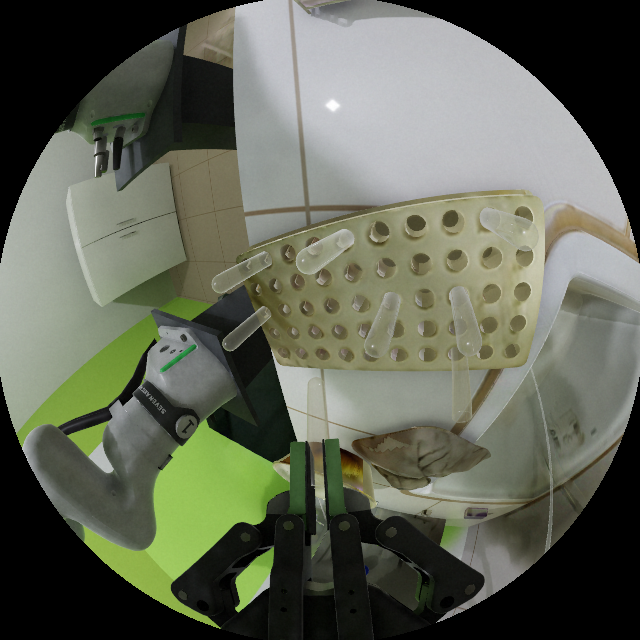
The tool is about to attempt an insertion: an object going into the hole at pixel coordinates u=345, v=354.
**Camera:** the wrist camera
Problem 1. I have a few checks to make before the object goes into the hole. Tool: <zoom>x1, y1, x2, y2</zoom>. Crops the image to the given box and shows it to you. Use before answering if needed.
<zoom>220, 310, 360, 450</zoom>
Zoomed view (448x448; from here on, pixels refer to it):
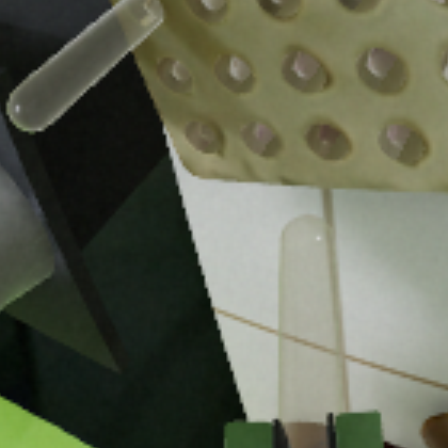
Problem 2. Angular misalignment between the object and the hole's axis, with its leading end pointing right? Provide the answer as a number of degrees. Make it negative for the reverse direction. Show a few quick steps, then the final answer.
Leading end at (306, 220)
30 mm back along its center line: (309, 345)
If it were straight, that would be at (238, 328)
The difference has a component of 69.5 px right
At about 5.42 px/mm, that's 69.5 / 5.42 = 12.8 mm
Its back end leans asin(12.8 / 30) = 25° that way, so its leading end points left
Answer: -25
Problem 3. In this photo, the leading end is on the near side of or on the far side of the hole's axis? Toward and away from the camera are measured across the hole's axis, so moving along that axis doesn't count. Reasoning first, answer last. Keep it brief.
Leading end at (306, 220), hole at (400, 143)
Gap along the axis ≈ 35.6 mm
Pushed straight in, it lands at (368, 119)
Its miss has a component of 5.8 px to the near side
Scale that way ≈ 2.9 px/mm
Offset = 5.8 / 2.9 = 2.0 mm
Answer: near side
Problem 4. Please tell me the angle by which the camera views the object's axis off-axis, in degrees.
52
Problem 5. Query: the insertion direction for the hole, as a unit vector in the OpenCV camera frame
[0.41, -0.51, 0.75]
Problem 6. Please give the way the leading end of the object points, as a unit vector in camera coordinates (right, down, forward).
[-0.03, -0.60, 0.80]
